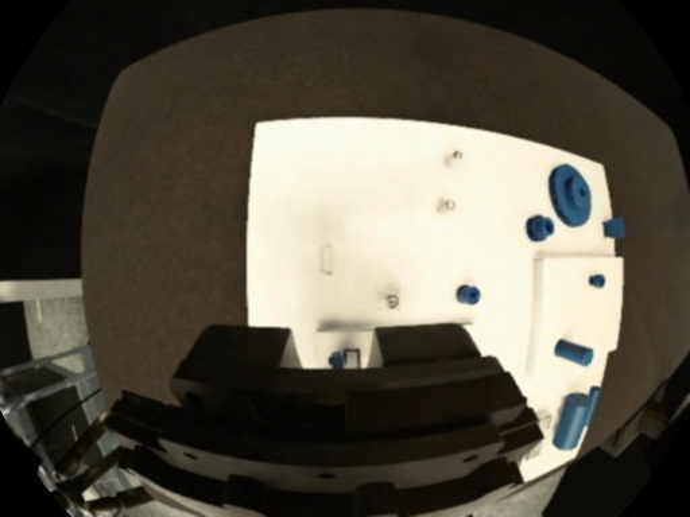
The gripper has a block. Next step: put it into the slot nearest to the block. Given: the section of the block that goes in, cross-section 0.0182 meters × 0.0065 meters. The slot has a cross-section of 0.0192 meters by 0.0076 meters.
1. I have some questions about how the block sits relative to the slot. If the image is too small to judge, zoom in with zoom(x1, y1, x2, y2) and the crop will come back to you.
zoom(260, 290, 400, 430)
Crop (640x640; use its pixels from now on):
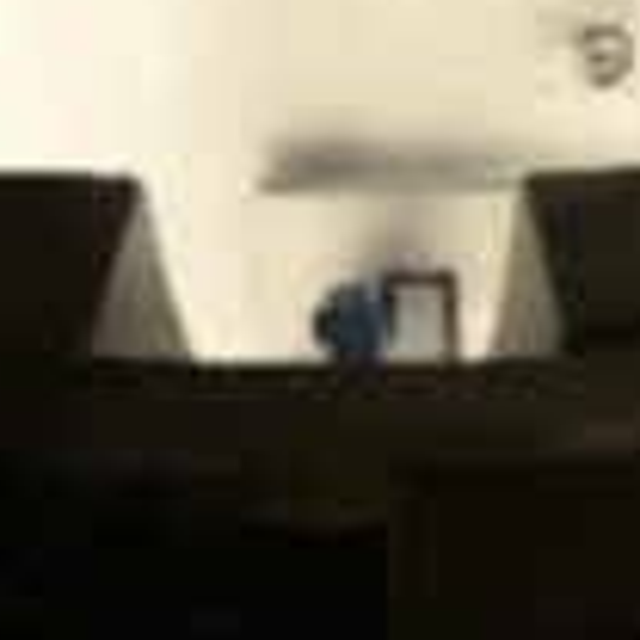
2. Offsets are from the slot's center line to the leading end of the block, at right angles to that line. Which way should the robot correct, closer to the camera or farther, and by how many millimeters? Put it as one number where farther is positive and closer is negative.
+2.5 mm
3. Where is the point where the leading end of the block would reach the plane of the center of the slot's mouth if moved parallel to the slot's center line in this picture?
(358, 330)
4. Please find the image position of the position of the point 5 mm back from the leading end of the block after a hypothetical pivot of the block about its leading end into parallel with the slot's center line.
(357, 351)
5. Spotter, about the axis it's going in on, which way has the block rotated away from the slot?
Counterclockwise
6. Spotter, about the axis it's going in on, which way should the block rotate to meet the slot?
Clockwise
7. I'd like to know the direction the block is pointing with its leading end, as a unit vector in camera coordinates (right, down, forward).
[-0.03, -0.03, 1.00]
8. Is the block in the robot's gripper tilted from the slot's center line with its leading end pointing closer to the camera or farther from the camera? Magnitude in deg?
Unclear from this view: somewhere between 33.0° closer and 0.0°. A closer look or another angle would help.
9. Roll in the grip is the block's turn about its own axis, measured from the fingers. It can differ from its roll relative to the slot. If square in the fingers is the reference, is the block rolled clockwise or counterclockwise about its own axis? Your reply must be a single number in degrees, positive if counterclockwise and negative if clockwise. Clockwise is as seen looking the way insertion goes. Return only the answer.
9.3
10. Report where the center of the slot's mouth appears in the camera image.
(419, 343)
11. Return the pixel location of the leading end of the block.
(357, 339)
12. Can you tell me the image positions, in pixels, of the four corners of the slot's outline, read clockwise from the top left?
(394, 285), (445, 284), (444, 398), (395, 399)
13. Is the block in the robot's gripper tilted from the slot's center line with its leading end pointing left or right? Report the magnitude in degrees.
Hard to tell from this view: probably between 17.0° left and 12.0° right. I'd look again from closer, or from another side.
